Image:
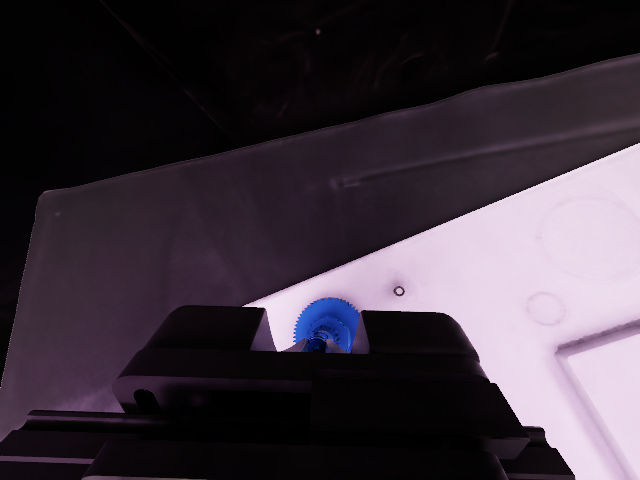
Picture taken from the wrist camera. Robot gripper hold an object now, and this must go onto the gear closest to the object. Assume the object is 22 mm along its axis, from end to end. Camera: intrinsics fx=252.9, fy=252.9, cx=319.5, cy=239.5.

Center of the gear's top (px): (319, 344)
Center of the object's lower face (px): (317, 346)
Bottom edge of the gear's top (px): (319, 356)
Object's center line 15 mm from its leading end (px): (316, 349)
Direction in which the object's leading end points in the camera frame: [0.01, 0.29, 0.96]
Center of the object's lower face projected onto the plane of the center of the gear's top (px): (319, 344)
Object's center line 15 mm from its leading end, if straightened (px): (310, 351)
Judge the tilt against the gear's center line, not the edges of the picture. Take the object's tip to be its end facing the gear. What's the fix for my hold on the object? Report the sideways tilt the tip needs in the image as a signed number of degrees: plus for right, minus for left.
13°
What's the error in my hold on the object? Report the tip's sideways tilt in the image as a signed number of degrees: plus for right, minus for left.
-13°
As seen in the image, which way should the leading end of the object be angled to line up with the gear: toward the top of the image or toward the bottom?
top
